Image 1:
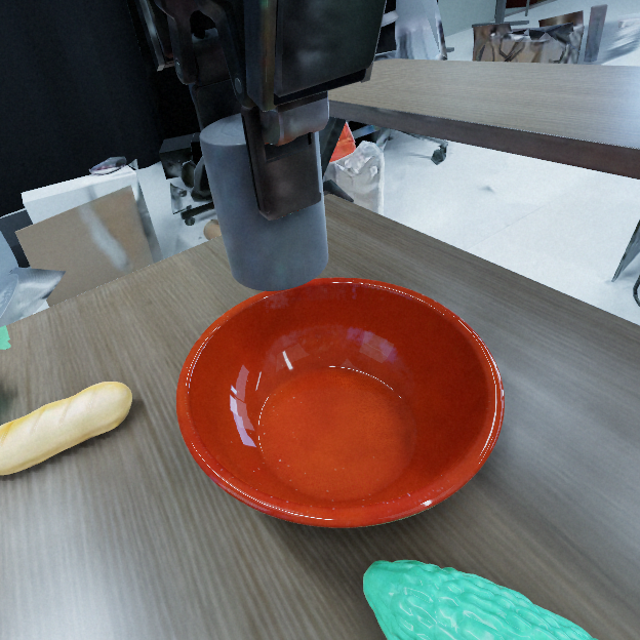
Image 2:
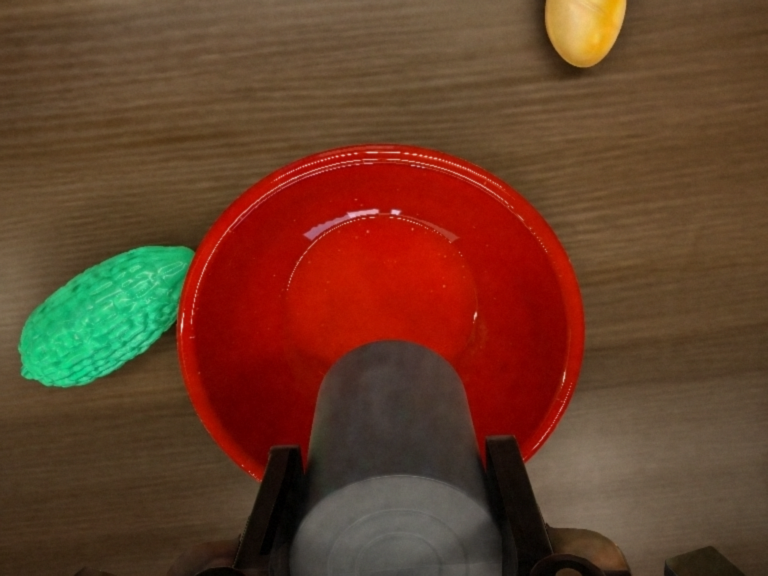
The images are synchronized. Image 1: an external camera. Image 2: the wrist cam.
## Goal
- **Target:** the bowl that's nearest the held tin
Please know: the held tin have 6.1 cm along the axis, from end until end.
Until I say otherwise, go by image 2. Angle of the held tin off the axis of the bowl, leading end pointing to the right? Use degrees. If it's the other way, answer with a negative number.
0.3

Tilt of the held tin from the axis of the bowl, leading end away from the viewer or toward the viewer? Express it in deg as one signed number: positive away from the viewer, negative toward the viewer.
-0.6

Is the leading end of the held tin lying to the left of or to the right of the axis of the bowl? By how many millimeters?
Right, 3 mm

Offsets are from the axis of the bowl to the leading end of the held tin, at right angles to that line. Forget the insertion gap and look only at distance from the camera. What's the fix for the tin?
Move it away from the camera.

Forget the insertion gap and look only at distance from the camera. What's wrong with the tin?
Too close to the camera.
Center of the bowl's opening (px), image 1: [325, 364]
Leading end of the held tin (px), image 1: [279, 262]
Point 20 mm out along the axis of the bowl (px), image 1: [322, 335]
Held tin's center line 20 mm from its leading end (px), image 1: [272, 221]
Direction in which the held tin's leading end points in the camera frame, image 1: [0.18, 0.83, 0.53]
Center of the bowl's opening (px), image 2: [381, 353]
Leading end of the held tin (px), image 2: [392, 407]
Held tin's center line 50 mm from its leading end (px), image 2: [396, 531]
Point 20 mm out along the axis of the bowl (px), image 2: [381, 376]
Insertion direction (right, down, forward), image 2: [-0.01, -0.33, 0.95]
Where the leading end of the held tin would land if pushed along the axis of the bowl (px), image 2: [388, 318]
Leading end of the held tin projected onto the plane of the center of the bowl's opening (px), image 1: [297, 371]
